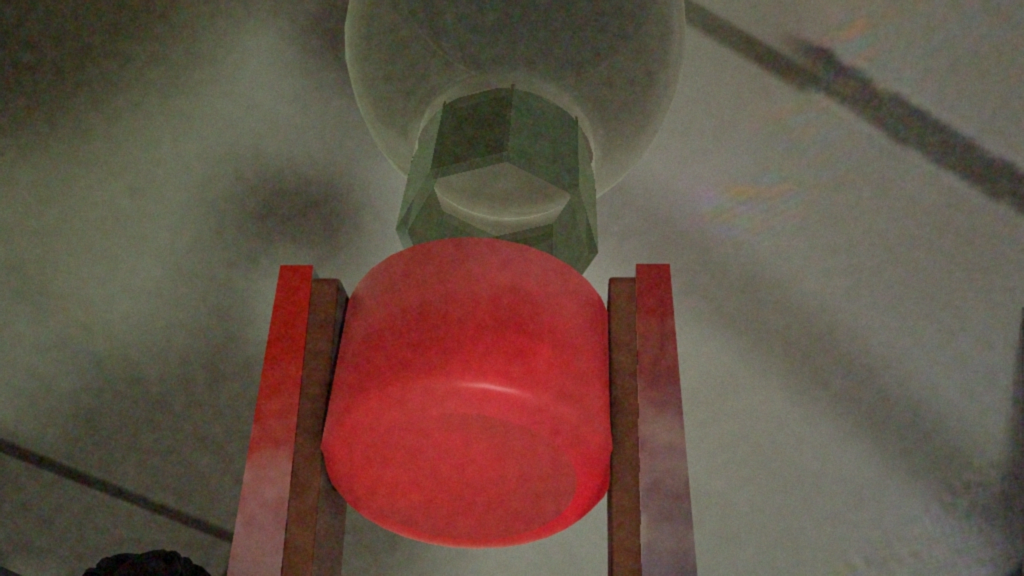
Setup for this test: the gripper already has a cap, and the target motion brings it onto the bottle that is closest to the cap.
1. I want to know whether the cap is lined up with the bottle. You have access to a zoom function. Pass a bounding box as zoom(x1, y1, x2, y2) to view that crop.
zoom(230, 20, 750, 540)
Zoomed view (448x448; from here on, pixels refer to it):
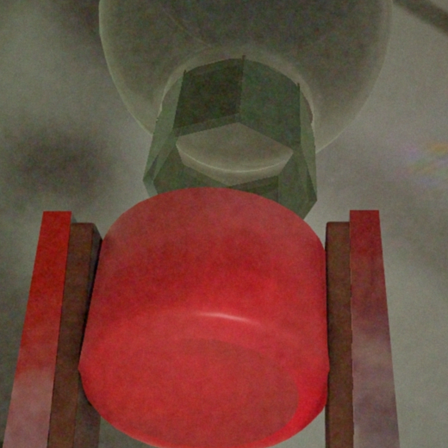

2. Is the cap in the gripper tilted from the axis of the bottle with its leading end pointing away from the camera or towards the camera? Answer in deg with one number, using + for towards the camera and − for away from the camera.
12

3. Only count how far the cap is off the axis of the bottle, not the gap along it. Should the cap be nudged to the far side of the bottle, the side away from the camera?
No

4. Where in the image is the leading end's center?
(214, 259)

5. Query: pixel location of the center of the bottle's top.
(230, 190)

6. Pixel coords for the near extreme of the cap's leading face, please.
(222, 179)

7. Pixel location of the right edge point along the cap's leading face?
(323, 268)

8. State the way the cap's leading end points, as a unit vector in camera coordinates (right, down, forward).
[0.04, -0.72, 0.69]

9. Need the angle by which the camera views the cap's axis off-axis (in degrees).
48 degrees

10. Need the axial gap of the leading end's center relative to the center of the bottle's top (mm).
13 mm

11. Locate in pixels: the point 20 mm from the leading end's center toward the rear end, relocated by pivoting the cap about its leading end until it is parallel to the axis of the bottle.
(204, 355)

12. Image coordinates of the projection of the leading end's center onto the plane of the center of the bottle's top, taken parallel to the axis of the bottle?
(220, 206)
